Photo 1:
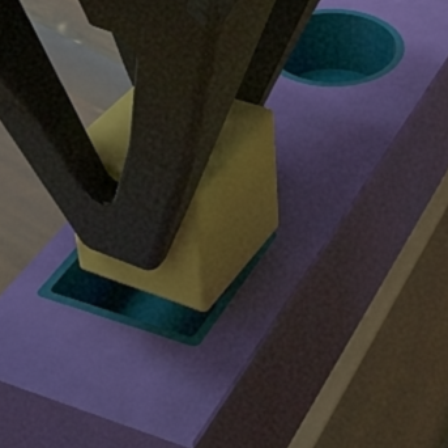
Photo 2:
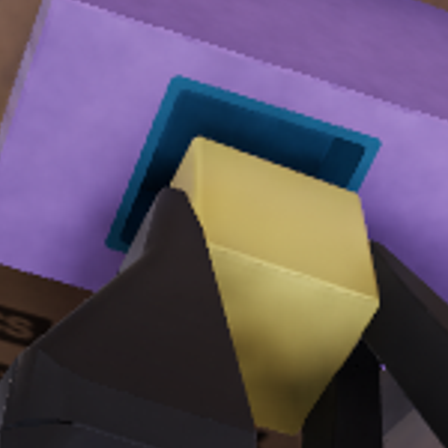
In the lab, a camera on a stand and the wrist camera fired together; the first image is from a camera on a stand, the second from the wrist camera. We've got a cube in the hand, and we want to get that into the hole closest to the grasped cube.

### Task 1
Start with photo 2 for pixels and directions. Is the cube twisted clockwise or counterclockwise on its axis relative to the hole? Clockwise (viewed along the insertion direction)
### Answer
clockwise
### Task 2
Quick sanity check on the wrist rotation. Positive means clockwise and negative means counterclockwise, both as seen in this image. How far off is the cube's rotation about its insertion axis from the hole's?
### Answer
4°
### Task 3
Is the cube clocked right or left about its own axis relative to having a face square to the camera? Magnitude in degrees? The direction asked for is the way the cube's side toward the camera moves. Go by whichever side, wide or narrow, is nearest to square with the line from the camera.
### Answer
right, 27 degrees
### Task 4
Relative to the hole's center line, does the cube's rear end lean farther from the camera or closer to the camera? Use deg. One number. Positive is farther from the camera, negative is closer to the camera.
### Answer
-1
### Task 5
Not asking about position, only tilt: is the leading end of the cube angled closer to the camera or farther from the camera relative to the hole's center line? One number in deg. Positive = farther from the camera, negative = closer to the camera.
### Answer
1
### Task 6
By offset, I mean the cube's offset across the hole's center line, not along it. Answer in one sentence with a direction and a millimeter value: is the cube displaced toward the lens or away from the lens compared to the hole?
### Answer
It is displaced 4 mm away from the lens.
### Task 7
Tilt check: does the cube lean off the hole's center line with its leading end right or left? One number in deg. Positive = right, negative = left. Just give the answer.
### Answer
-1
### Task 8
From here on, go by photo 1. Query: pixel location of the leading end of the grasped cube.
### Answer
(181, 247)
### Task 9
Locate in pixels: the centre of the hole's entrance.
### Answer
(159, 263)
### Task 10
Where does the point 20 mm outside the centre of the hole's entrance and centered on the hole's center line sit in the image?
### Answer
(151, 173)
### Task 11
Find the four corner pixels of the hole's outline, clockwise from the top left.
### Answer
(130, 196), (266, 236), (192, 338), (48, 291)
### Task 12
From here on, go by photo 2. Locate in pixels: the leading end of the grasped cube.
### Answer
(242, 232)
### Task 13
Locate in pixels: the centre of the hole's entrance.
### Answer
(240, 195)
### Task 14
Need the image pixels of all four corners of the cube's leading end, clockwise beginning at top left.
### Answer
(195, 131), (361, 192), (284, 321), (126, 269)
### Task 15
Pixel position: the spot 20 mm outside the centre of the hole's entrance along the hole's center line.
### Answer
(243, 281)
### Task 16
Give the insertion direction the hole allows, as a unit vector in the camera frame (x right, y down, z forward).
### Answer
[-0.04, -0.49, 0.87]
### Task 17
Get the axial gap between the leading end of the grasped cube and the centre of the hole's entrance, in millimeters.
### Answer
4 mm
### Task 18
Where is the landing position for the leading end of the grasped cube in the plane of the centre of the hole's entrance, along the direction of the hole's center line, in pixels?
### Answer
(241, 217)
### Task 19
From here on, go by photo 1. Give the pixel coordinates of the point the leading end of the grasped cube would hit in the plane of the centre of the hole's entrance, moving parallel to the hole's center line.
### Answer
(182, 263)
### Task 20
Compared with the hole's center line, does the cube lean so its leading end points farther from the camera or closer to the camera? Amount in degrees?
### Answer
closer, 1 degree
